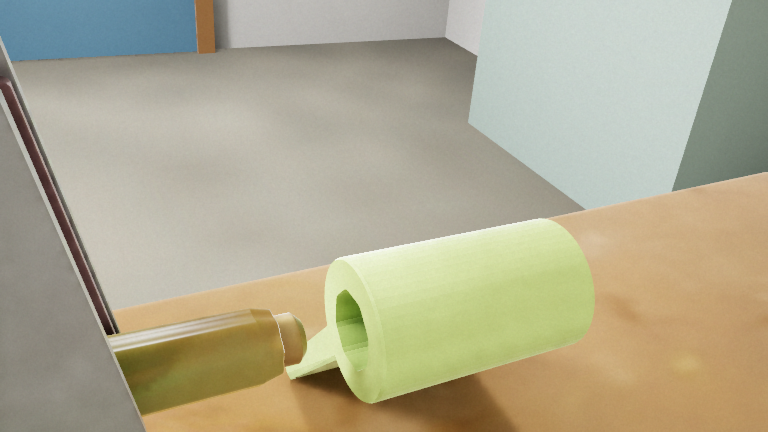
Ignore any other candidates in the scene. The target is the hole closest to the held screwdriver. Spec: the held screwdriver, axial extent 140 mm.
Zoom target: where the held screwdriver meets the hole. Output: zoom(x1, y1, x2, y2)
zoom(130, 100, 440, 410)
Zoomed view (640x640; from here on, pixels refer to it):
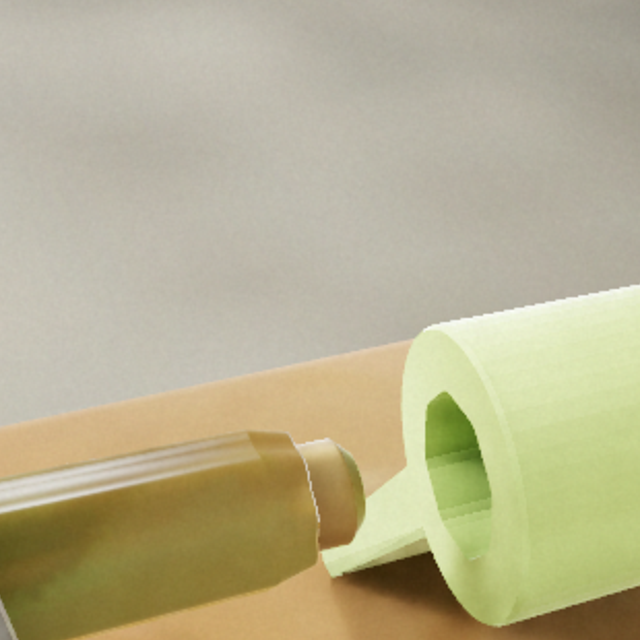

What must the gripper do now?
Shift the held screwdriver 1.2 mm down in the image and 1.1 mm farther from the camera. Then push it straight in.
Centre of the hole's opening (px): (456, 475)
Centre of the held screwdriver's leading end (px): (352, 488)
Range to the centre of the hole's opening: 14.2 cm
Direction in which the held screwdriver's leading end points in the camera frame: [0.89, -0.14, 0.43]
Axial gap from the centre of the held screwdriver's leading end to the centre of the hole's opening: 10.8 mm
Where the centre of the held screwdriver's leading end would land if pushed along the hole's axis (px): (457, 462)
